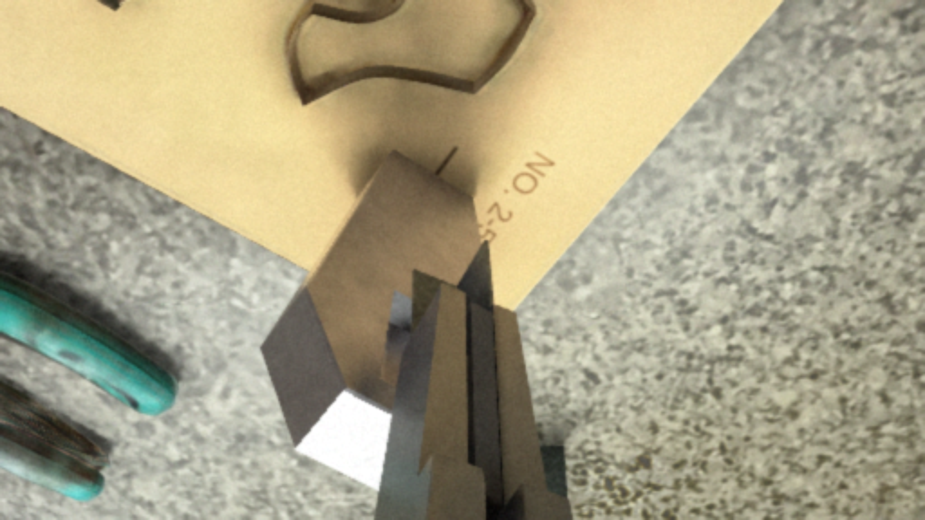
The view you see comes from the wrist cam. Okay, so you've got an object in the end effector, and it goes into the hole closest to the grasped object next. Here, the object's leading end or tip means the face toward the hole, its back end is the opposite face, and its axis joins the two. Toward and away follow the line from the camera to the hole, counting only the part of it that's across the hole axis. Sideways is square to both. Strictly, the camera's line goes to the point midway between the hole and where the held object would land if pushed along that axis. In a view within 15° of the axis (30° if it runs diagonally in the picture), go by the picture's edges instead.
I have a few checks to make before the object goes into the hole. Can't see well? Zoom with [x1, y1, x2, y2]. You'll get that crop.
[280, 230, 570, 520]
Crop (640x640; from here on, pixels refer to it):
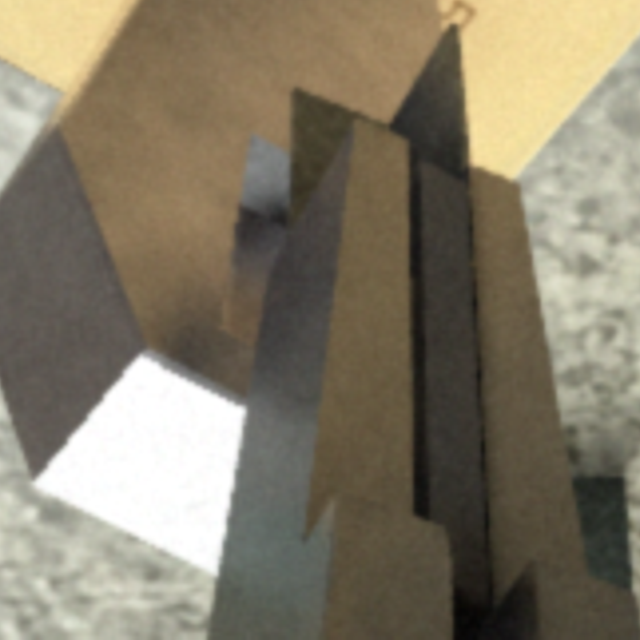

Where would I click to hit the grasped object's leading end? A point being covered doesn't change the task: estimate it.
(343, 202)

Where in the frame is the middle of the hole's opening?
(292, 255)

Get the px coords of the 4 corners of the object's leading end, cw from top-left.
(291, 93), (393, 134), (400, 322), (285, 279)

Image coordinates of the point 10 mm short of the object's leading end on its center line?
(400, 106)

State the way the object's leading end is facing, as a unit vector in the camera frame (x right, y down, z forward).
[-0.45, 0.76, 0.47]

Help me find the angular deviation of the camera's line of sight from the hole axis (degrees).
56.2°

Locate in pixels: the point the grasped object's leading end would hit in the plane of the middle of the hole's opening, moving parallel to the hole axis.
(264, 294)

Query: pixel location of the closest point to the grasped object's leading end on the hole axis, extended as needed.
(369, 165)

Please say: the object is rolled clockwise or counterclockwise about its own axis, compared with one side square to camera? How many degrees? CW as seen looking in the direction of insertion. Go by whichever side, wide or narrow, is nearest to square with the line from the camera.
Counterclockwise, 17.7°

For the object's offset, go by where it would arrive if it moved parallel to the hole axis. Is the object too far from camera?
No

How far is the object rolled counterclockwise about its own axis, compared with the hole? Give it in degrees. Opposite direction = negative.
+2.5

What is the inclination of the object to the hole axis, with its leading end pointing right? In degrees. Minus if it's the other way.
+8.2

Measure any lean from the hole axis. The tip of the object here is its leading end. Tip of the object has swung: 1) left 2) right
2

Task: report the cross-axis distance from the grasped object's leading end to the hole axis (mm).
7 mm
